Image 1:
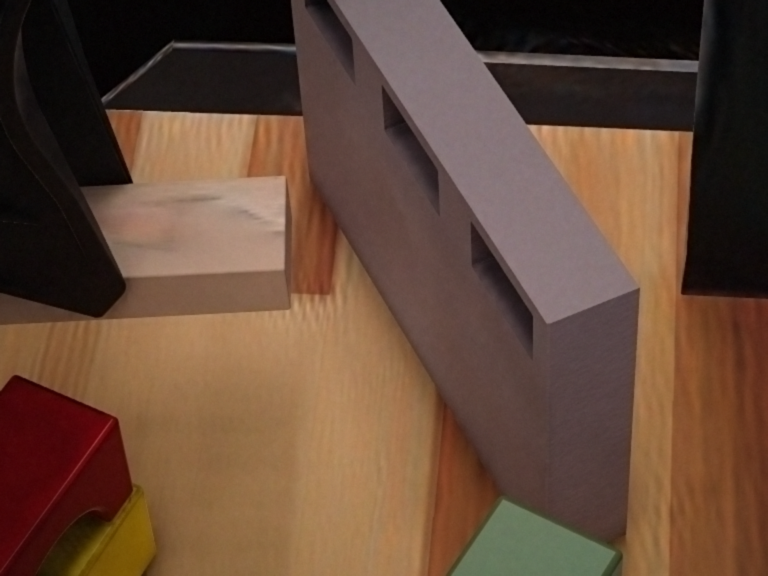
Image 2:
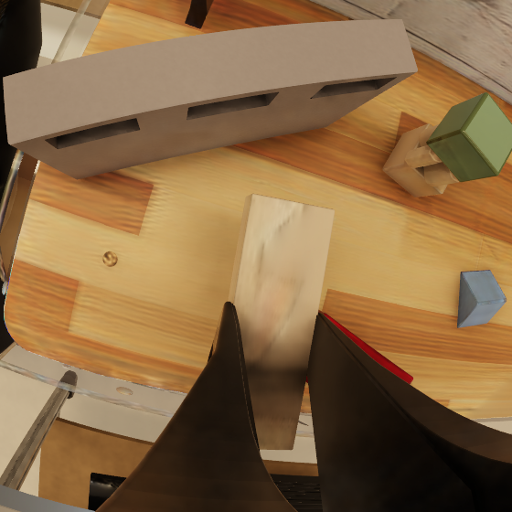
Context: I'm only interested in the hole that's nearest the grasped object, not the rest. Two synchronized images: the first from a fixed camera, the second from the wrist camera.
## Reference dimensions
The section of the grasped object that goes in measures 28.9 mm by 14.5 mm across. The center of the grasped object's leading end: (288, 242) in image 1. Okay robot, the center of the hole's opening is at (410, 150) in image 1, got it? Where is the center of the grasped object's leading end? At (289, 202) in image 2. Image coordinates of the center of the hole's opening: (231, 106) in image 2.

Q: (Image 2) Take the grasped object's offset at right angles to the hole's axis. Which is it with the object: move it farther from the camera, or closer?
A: Move it closer to the camera, 3.6 mm.

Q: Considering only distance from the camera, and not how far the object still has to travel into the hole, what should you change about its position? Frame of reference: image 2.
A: Move it closer to the camera

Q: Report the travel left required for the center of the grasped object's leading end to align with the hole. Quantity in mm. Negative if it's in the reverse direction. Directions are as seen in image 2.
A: 11.9

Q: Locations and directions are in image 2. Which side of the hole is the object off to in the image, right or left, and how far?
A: Right, 11.9 mm

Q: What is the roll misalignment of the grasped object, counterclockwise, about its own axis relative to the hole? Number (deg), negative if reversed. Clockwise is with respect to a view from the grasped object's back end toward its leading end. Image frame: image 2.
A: 2

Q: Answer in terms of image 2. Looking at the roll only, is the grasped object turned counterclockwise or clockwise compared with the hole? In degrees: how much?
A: 2° counterclockwise

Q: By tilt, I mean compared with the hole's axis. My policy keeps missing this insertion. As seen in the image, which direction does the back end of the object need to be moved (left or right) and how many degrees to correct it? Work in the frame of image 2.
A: Right, 23 degrees

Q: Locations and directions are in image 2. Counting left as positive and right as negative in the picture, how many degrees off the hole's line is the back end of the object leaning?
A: 23°

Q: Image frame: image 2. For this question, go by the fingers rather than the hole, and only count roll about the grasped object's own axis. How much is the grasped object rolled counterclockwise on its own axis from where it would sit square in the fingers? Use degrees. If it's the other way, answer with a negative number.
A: -1

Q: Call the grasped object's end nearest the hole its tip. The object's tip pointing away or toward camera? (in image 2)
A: away

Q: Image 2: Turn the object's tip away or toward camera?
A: toward

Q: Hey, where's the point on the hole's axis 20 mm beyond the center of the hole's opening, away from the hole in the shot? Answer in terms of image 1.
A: (332, 179)

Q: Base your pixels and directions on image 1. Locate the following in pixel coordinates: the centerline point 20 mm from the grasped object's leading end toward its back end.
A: (201, 246)

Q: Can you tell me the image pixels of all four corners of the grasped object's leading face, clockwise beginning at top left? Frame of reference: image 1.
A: (286, 174), (292, 216), (291, 310), (285, 268)

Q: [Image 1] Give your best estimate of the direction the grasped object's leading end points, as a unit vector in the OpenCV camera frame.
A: [1.00, -0.05, -0.04]

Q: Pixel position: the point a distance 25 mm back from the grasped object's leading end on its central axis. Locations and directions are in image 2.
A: (277, 273)

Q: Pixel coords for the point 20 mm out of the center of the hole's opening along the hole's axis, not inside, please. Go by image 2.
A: (244, 162)

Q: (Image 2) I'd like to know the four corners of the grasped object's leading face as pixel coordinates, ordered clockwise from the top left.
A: (245, 195), (252, 192), (335, 209), (321, 210)

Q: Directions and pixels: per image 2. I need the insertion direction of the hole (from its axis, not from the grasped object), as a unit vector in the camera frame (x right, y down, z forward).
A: [-0.23, -0.97, 0.00]

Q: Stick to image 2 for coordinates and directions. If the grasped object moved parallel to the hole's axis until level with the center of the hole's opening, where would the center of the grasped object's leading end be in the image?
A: (265, 100)

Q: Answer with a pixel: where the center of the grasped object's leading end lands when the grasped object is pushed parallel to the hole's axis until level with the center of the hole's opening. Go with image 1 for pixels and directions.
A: (433, 187)

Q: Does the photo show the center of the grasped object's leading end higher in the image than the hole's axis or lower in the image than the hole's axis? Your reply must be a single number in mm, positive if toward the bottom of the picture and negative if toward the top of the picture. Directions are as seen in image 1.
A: 9.9
